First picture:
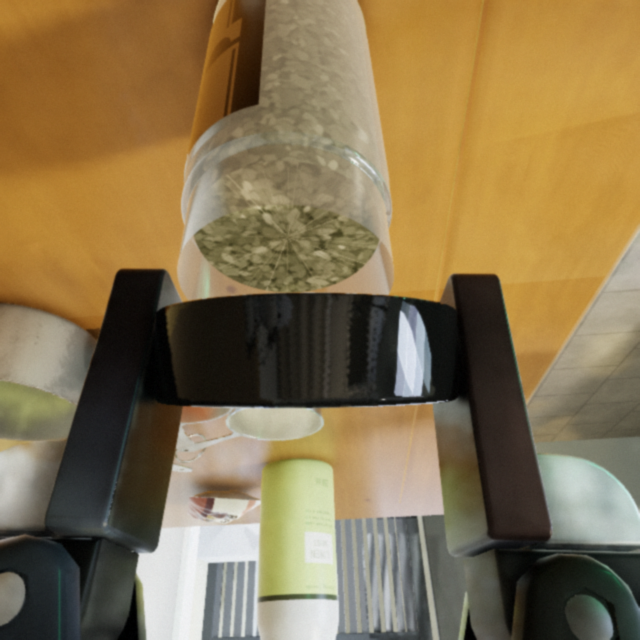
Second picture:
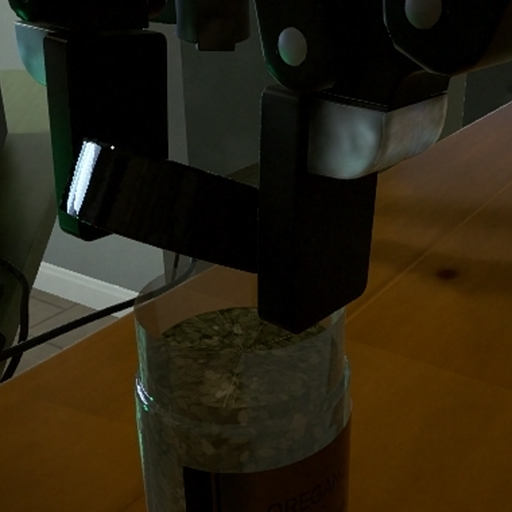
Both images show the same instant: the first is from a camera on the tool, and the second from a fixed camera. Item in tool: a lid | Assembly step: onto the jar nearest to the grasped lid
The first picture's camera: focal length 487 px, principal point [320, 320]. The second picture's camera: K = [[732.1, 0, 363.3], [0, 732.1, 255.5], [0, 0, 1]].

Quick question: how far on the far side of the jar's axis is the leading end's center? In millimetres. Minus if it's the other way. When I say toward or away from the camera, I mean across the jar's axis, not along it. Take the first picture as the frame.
-8.2
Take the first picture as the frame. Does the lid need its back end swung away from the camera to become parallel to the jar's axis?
No
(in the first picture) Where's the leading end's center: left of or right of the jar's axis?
Right
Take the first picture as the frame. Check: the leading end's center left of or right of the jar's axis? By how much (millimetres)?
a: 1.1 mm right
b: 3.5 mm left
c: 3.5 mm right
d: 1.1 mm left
c
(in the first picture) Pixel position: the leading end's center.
[307, 316]
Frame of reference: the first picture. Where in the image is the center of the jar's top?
[287, 237]
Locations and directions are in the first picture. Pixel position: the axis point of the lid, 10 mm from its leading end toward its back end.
[308, 381]
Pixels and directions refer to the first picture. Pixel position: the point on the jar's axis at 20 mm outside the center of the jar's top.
[286, 321]
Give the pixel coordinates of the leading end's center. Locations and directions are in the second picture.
[192, 244]
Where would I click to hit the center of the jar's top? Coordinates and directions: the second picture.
[244, 351]
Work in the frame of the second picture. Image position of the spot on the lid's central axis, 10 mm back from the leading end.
[208, 190]
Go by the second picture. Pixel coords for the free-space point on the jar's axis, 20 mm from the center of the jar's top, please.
[240, 258]
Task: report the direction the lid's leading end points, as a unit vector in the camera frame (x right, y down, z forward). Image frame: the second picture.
[-0.29, 0.96, 0.03]
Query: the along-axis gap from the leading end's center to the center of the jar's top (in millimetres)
24.4 mm
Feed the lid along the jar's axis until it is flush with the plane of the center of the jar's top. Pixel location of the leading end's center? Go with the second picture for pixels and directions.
[200, 362]
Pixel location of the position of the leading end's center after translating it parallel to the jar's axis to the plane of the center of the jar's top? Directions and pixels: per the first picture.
[305, 206]
